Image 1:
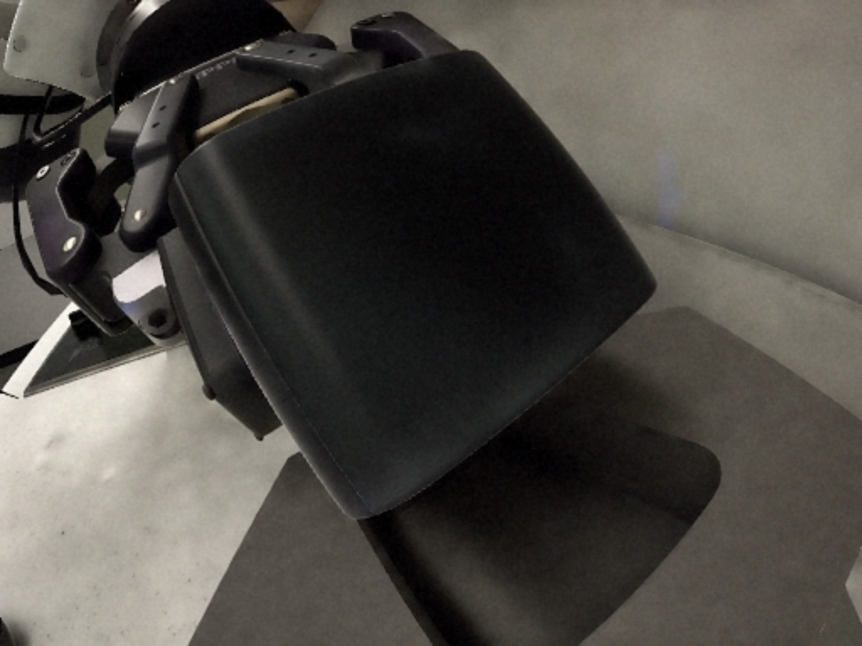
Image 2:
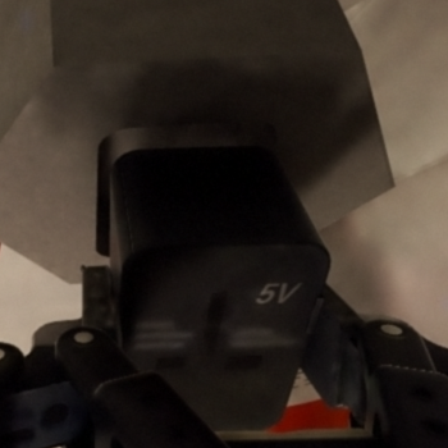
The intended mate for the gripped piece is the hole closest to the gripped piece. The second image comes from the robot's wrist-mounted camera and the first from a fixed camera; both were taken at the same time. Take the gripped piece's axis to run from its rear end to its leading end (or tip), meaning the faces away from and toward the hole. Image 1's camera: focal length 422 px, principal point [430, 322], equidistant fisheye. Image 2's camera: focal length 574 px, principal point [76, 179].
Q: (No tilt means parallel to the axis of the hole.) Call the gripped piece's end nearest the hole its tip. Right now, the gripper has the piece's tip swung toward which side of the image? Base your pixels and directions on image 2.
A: Left
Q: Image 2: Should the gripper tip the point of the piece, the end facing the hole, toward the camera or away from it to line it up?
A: Toward the camera
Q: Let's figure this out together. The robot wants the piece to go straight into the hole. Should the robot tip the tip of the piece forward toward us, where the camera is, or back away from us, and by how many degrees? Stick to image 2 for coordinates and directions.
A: Forward toward us, 20.8 degrees.
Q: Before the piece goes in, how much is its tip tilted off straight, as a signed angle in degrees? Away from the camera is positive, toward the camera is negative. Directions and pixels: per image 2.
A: +20.8°
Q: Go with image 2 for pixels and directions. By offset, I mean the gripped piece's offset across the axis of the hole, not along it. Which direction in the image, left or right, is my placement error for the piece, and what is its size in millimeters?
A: Right, 0.6 mm
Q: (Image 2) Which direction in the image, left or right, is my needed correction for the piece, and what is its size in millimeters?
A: Left, 0.6 mm
